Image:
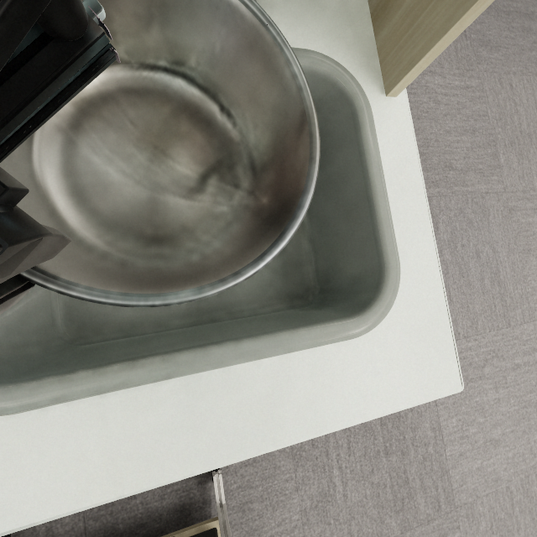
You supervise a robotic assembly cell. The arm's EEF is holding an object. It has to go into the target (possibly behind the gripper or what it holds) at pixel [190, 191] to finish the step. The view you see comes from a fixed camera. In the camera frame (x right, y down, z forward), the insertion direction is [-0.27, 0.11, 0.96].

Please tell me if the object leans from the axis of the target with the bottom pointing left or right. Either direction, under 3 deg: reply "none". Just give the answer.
Left
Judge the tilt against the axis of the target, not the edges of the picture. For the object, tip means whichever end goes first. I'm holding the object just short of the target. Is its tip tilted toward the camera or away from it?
Away from the camera.
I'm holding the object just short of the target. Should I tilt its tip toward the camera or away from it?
Toward the camera.
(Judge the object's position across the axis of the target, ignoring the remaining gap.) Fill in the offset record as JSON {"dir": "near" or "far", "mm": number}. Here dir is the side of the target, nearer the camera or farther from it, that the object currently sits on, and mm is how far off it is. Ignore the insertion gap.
{"dir": "far", "mm": 4.8}
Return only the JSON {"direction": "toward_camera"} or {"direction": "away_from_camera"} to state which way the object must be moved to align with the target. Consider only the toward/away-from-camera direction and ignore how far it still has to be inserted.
{"direction": "toward_camera"}
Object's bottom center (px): (155, 172)
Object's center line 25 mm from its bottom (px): (153, 149)
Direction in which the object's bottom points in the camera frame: [-0.33, 0.06, 0.94]
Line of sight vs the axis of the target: 21 deg
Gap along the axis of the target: 0.0121 m
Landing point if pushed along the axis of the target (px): (158, 183)
